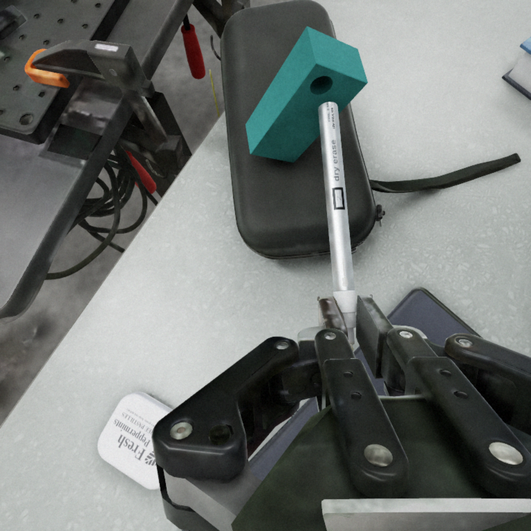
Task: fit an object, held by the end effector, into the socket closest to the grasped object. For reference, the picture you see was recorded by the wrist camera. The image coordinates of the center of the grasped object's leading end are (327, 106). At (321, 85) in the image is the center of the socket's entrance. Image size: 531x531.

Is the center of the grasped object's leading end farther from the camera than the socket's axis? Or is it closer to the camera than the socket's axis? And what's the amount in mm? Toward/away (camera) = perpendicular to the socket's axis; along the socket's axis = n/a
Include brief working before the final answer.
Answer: Leading end at (327, 106), socket at (321, 85)
Gap along the axis ≈ 12.1 mm
Pushed straight in, it lands at (323, 88)
Its miss has a component of 3.7 px farther from the camera
Scale that way ≈ 1.36 px/mm
Offset = 3.7 / 1.36 = 2.7 mm
Final answer: farther, 2.7 mm
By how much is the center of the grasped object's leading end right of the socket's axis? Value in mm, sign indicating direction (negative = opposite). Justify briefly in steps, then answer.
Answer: Leading end at (327, 106), socket at (321, 85)
Gap along the axis ≈ 12.1 mm
Pushed straight in, it lands at (323, 88)
Its miss has a component of 1.1 px right
Scale that way ≈ 1.94 px/mm
Offset = 1.1 / 1.94 = 0.6 mm
Final answer: 0.6
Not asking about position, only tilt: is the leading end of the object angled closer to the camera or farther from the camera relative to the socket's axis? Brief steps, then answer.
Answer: Leading end at (327, 106)
50 mm back along its center line: (335, 197)
If it were straight, that would be at (348, 188)
The difference has a component of 6.0 px farther from the camera
At about 0.88 px/mm, that's 6.0 / 0.88 = 6.8 mm
Its tail end leans asin(6.8 / 50) = 8° that way, so its leading end points closer to the camera
Final answer: closer
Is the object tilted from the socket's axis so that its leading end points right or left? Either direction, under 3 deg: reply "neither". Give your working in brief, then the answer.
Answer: Leading end at (327, 106)
50 mm back along its center line: (335, 197)
If it were straight, that would be at (348, 188)
The difference has a component of 14.3 px left
At about 2.06 px/mm, that's 14.3 / 2.06 = 6.9 mm
Its tail end leans asin(6.9 / 50) = 8° that way, so its leading end points right
Final answer: right
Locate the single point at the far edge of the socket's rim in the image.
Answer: (323, 93)
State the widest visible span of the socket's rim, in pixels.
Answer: 24 px
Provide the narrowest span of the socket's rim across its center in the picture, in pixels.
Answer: 17 px
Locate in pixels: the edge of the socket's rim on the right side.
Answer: (332, 81)
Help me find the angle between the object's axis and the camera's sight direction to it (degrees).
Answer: 59 deg
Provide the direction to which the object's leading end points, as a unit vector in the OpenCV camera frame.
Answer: [-0.06, -0.99, 0.12]
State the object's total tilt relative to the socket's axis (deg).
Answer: 11 deg
